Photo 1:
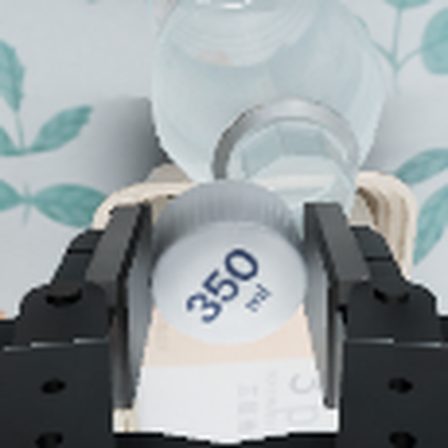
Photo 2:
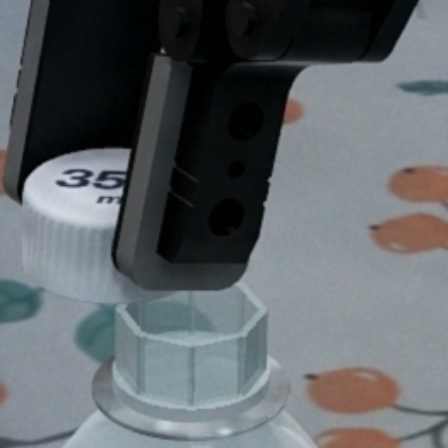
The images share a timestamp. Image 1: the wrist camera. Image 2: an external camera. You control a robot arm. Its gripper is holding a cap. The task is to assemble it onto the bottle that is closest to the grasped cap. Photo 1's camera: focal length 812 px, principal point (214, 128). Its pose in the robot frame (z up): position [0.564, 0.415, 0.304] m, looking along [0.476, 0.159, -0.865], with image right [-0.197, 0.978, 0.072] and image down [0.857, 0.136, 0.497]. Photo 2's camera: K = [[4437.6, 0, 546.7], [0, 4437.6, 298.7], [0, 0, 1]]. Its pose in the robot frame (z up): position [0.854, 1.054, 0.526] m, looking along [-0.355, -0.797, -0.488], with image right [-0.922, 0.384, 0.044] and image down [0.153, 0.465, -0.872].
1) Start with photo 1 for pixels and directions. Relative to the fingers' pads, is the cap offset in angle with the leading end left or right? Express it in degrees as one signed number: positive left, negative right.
3
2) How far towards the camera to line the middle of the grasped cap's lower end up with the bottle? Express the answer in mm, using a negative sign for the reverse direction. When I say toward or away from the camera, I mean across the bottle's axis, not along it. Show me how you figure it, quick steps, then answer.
Photo 1: leading end at (225, 241), bottle at (297, 204)
Photo 2: leading end at (114, 263), bottle at (191, 309)
Let g be the gap along the axis, d the offset away from photo 1's camera, and s the offset to the right in photo 1
s ≈ -15.5 mm
In photo 1 it looks 3.4 mm out along the axis: 0.6 g + 0.8 d + 0.06 s = 3.4
In photo 2 it looks 7.4 mm out along the axis: 0.87 g - 0.32 d - 0.37 s = 7.4
Solving: g = 3.1 mm, d = 3.1 mm
Answer: 3.1
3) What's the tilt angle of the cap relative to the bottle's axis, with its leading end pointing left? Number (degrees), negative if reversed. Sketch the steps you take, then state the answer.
Leading end at (225, 241)
10 mm back along its center line: (228, 272)
If it were straight, that would be at (230, 273)
The difference has a component of 1.5 px left
At about 5.26 px/mm, that's 1.5 / 5.26 = 0.3 mm
Its tail end leans asin(0.3 / 10) = 2° that way, so its leading end points right
Answer: -2
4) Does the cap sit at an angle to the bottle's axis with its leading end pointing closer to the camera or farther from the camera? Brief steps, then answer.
If it were straight, the cap would be seen about 38° from end-on
It's seen about 37° from end-on
Its tail end leans 38 - 37 = 1° closer to the camera, so its leading end points farther from the camera
Answer: Farther
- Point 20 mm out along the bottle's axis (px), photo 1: (314, 268)
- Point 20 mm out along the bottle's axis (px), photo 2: (192, 200)
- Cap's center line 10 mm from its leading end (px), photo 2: (114, 208)
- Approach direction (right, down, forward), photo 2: [-0.04, 0.87, 0.49]
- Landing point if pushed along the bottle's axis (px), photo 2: (114, 280)
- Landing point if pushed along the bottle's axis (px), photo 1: (224, 232)
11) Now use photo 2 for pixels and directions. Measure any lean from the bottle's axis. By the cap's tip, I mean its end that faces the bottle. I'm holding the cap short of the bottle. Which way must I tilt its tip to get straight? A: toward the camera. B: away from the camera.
B
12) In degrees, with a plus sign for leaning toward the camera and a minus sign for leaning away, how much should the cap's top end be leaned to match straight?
+2°
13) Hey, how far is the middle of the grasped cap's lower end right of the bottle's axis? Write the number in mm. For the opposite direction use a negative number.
-12.5
